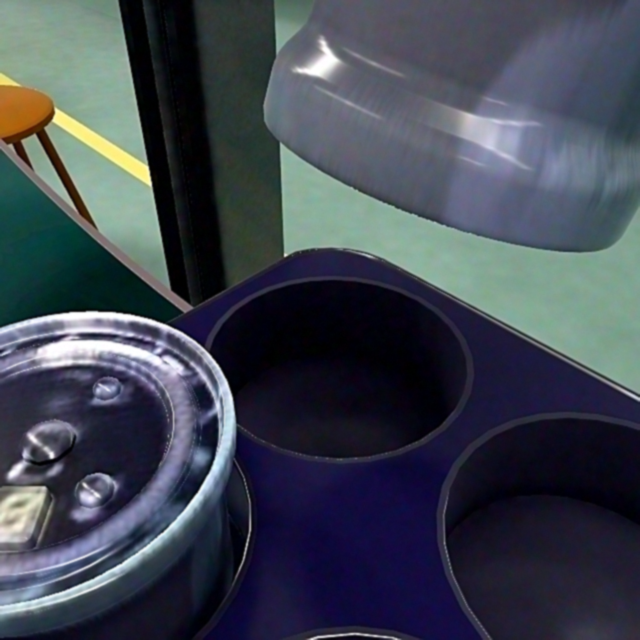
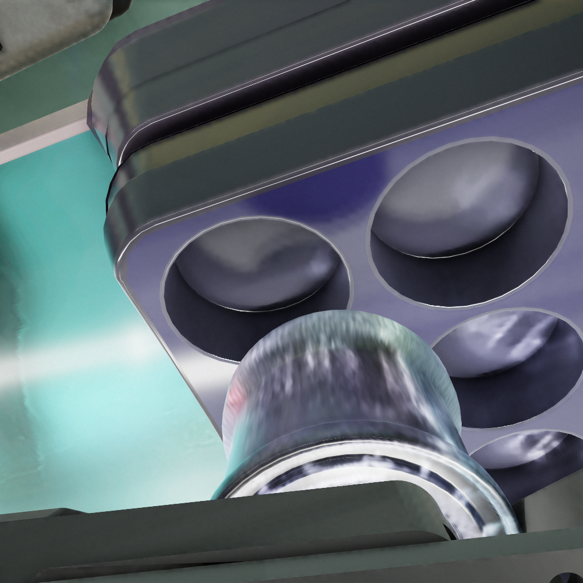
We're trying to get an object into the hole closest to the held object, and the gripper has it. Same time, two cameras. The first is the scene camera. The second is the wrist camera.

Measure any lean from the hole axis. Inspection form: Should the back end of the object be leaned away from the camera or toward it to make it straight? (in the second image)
The back end should be leaned 19° away from the camera.
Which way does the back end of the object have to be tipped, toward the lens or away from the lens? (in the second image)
Away from the lens
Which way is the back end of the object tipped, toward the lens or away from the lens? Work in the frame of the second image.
Toward the lens
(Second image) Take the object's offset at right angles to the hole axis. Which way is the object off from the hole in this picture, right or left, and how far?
Right, 26.6 mm
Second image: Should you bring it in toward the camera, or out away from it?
Out away from it
